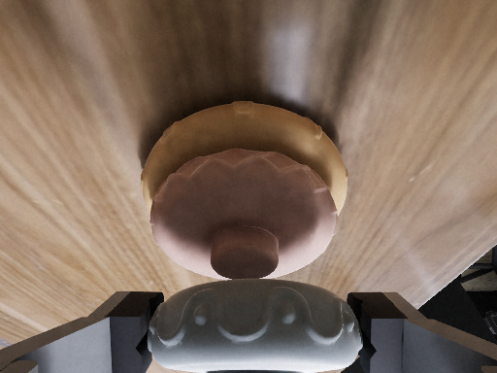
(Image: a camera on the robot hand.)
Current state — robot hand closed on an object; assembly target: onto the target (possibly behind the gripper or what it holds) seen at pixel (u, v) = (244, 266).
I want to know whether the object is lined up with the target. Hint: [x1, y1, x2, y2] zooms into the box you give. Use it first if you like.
[140, 103, 410, 373]
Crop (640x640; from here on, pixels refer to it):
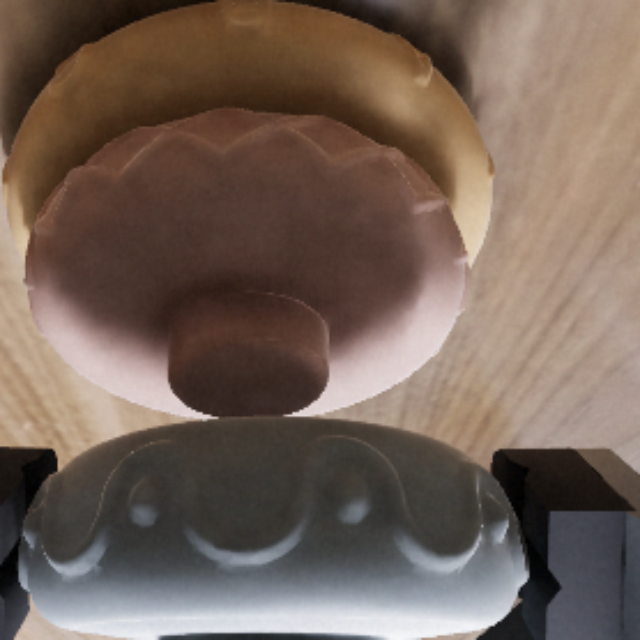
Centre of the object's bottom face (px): (270, 476)
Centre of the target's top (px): (248, 387)
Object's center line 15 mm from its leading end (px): (272, 608)
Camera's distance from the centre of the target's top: 9.8 cm
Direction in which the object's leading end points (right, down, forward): [0.00, -0.78, 0.63]

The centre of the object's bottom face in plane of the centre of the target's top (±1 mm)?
No
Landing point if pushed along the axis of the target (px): (268, 380)
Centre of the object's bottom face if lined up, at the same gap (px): (248, 482)
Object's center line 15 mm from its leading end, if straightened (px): (274, 605)

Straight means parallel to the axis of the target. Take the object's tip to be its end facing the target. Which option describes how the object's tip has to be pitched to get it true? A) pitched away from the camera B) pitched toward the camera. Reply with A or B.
A

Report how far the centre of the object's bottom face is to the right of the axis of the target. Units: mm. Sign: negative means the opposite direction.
3.1

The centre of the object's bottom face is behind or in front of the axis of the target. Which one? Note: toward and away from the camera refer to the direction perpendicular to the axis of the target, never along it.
In front

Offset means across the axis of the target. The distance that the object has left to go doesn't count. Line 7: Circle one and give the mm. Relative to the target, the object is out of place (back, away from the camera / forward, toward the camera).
Forward, toward the camera, 2.0 mm
